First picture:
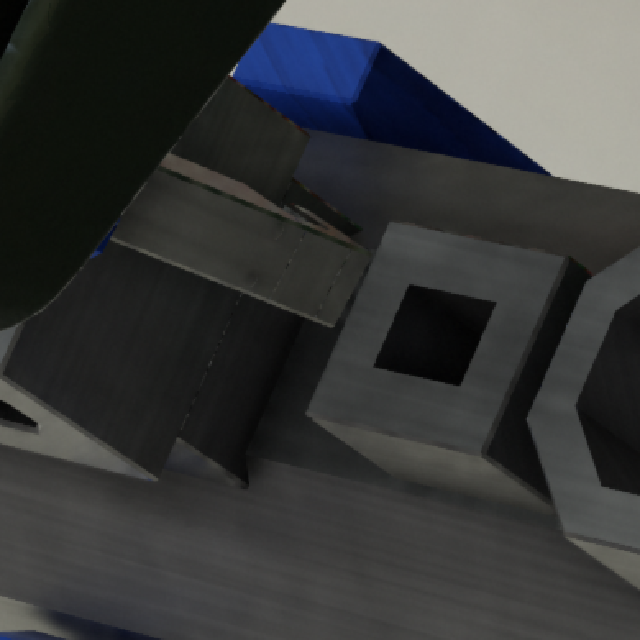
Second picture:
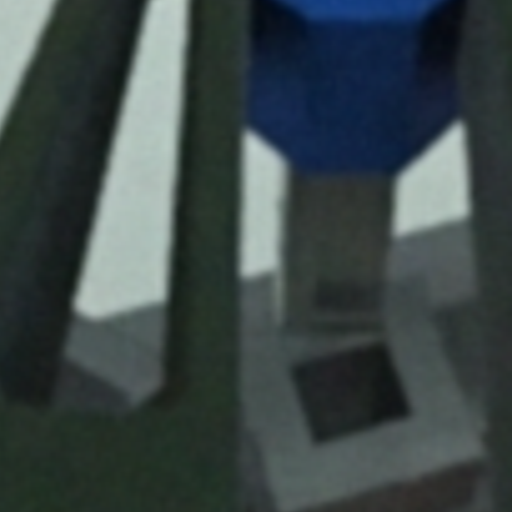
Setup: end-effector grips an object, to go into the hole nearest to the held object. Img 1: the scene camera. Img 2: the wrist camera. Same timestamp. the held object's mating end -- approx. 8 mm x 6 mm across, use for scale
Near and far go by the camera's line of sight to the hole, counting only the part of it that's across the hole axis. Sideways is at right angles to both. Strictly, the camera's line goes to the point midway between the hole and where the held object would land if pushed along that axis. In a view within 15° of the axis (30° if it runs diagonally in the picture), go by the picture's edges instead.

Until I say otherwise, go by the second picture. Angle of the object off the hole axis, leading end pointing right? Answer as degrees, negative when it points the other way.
3

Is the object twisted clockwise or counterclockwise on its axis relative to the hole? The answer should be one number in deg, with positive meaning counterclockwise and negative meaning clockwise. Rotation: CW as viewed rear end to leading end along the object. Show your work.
Across its leading end, its midline runs from (277, 301) to (381, 301)
Matched to the hole, that would run from (279, 314) to (377, 288)
So it's rolled about 16° clockwise
Final answer: -16

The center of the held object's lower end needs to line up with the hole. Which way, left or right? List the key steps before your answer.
Leading end at (329, 301), hole at (350, 390)
Gap along the axis ≈ 15.4 mm
Pushed straight in, it lands at (318, 378)
Its miss has a component of 33.9 px left
Scale that way ≈ 12.29 px/mm
Offset = 33.9 / 12.29 = 2.8 mm
Final answer: Right

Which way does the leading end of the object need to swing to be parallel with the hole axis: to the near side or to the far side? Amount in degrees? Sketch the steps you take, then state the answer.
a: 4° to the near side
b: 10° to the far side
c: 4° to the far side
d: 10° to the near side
Leading end at (329, 301)
30 mm back along its center line: (345, 44)
If it were straight, that would be at (356, 111)
The difference has a component of 66.9 px to the far side
At about 13.42 px/mm, that's 66.9 / 13.42 = 5.0 mm
Its rear end leans asin(5.0 / 30) = 10° that way, so its leading end points to the near side
Final answer: b

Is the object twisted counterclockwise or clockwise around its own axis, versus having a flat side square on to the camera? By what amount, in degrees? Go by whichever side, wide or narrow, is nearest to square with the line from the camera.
7° counterclockwise
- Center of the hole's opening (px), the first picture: (434, 334)
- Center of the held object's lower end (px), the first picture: (322, 269)
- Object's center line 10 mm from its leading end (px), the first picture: (225, 230)
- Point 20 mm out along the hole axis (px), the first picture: (271, 216)
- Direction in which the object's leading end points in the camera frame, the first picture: [0.67, 0.26, 0.69]
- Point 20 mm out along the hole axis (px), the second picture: (368, 289)
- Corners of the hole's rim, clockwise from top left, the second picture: (286, 365), (385, 337), (415, 416), (313, 446)
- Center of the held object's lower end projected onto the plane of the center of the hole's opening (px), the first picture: (447, 360)

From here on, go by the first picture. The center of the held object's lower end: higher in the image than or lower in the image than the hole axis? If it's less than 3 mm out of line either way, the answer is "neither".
neither

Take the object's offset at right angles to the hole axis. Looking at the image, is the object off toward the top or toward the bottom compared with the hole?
It's off toward the bottom of the image.
